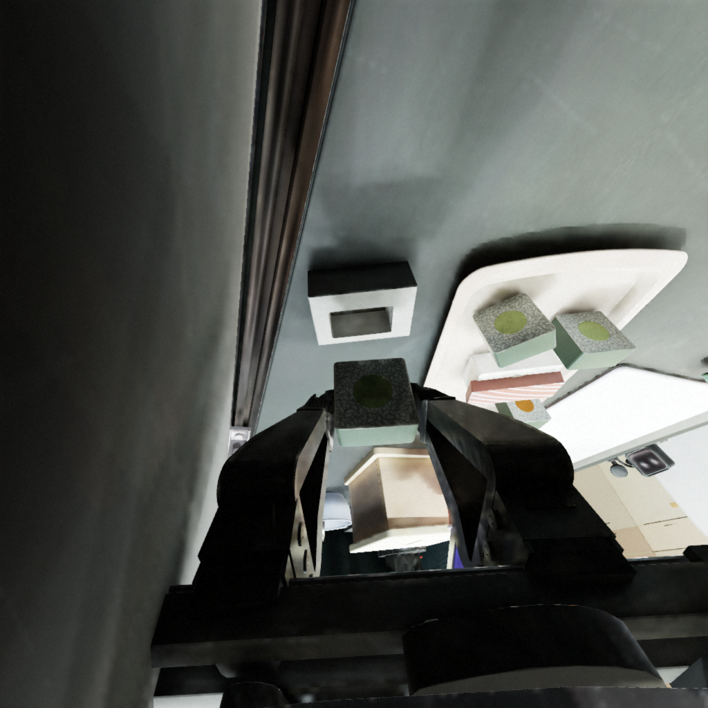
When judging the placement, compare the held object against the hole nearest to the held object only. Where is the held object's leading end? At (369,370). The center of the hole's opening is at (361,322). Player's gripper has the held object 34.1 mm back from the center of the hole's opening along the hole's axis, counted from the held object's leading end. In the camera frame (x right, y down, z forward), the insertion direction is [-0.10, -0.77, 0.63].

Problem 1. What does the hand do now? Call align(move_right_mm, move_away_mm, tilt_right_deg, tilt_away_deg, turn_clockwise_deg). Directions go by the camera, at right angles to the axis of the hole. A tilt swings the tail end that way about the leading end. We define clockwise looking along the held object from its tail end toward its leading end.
align(0.3, -2.5, 4, 0, 1)

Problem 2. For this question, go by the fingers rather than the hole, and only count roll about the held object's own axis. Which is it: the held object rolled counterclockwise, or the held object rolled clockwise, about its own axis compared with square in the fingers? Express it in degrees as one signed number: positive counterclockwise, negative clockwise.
1.2
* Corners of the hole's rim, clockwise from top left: (328,312), (393,305), (391,332), (332,338)
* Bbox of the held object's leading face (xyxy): [333, 356, 404, 382]
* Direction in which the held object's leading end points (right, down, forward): [-0.04, -0.79, 0.62]
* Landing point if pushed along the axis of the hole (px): (361,325)
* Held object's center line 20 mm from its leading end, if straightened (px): (374,402)
